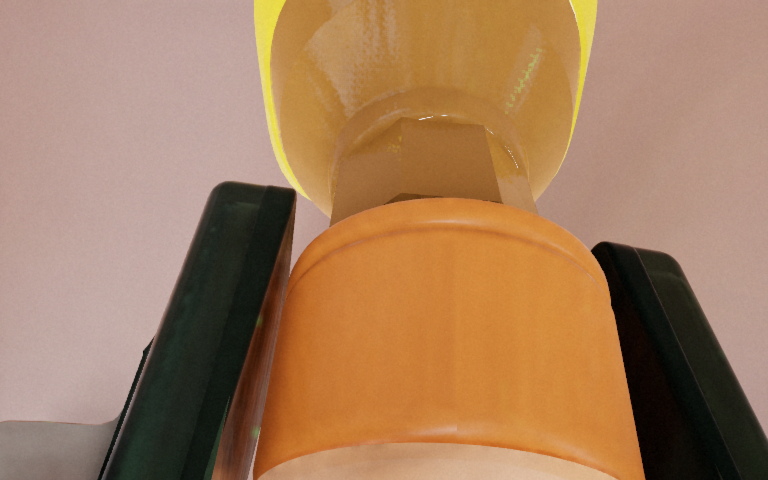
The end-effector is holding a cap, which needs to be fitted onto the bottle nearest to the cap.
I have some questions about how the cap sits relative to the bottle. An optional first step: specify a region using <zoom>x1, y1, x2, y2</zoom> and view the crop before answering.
<zoom>180, 10, 650, 480</zoom>
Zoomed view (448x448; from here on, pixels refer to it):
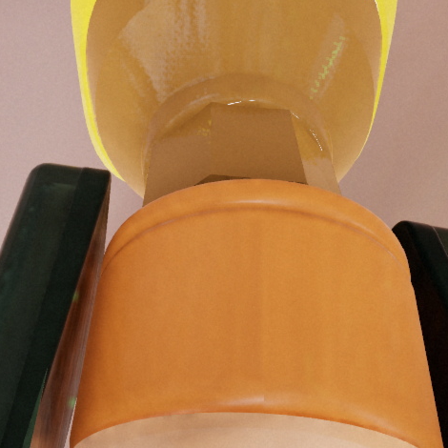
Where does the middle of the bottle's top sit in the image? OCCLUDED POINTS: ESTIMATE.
[242, 265]
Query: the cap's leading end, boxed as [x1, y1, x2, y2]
[105, 171, 406, 346]
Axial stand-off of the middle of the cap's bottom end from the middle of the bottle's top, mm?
4.5 mm
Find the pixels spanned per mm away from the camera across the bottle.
6.5
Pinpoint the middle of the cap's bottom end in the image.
[251, 276]
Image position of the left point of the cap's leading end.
[108, 277]
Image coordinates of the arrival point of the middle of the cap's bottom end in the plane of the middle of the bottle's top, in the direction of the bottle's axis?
[249, 248]
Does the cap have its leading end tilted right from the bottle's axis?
Yes
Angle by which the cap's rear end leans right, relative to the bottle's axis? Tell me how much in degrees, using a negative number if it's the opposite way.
-4
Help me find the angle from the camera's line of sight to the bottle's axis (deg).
42
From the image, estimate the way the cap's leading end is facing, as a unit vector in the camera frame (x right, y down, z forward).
[0.07, -0.76, 0.65]
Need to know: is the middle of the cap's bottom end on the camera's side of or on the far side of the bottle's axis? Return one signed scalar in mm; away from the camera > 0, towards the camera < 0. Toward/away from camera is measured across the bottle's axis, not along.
-2.5
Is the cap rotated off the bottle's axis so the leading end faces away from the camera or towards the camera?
Towards
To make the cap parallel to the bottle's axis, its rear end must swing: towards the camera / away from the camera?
Towards
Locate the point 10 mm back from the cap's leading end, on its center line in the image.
[251, 363]
